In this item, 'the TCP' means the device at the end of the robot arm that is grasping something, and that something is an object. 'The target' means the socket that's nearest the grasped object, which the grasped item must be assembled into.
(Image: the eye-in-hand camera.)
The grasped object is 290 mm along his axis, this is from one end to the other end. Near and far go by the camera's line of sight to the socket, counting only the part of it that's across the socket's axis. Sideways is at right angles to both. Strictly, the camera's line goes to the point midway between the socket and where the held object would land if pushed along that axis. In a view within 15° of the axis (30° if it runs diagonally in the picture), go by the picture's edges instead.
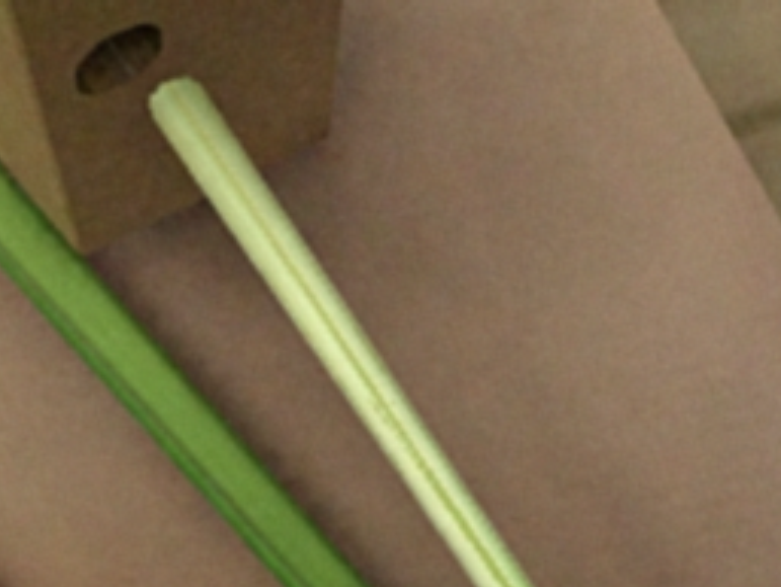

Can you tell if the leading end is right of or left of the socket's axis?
Right
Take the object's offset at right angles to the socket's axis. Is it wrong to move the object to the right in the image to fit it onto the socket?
Yes
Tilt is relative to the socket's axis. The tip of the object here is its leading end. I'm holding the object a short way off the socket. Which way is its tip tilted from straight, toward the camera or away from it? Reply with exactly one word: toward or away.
away
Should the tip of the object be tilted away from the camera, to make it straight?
No
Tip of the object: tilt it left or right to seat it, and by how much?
Left by 4°
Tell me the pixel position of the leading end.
x=167, y=87
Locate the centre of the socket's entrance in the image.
x=119, y=59
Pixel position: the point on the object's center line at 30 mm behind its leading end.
x=411, y=447
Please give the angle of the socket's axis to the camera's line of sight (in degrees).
71°
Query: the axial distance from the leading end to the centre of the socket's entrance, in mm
2.8 mm
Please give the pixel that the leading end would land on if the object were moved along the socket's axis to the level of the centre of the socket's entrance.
x=136, y=46
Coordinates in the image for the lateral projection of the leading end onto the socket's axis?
x=149, y=100
